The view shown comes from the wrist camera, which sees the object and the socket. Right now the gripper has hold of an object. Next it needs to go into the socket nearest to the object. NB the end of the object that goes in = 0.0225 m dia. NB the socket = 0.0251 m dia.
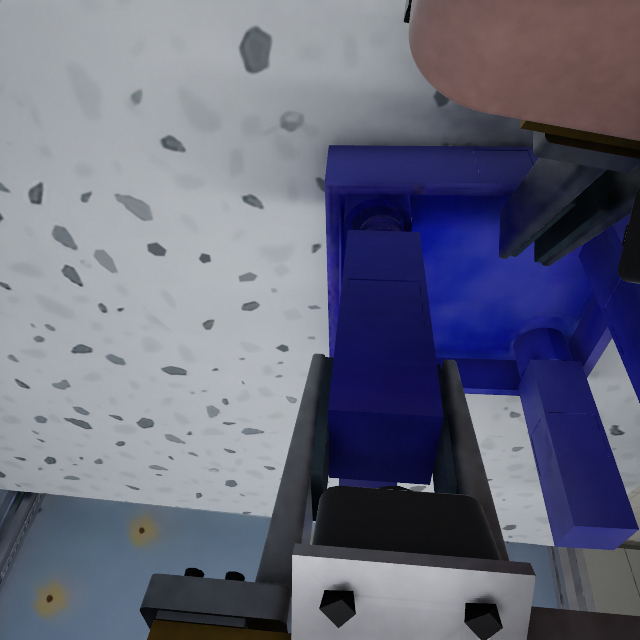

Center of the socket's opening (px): [377, 227]
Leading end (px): [381, 233]
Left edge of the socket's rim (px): [351, 228]
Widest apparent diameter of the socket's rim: 53 px
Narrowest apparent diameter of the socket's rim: 42 px
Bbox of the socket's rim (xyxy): [351, 205, 404, 247]
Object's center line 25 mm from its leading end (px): [381, 261]
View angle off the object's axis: 28°
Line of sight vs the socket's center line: 38°
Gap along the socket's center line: 4.8 mm
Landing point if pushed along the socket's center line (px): [381, 227]
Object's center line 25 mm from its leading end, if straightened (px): [382, 269]

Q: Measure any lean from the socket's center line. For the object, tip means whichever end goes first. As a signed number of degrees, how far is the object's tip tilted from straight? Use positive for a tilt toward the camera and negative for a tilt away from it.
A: -10°

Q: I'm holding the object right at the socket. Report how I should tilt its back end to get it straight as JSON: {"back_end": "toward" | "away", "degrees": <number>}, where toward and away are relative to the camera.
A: {"back_end": "away", "degrees": 10}

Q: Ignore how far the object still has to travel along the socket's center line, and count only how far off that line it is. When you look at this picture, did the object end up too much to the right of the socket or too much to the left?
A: right
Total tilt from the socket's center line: 10°
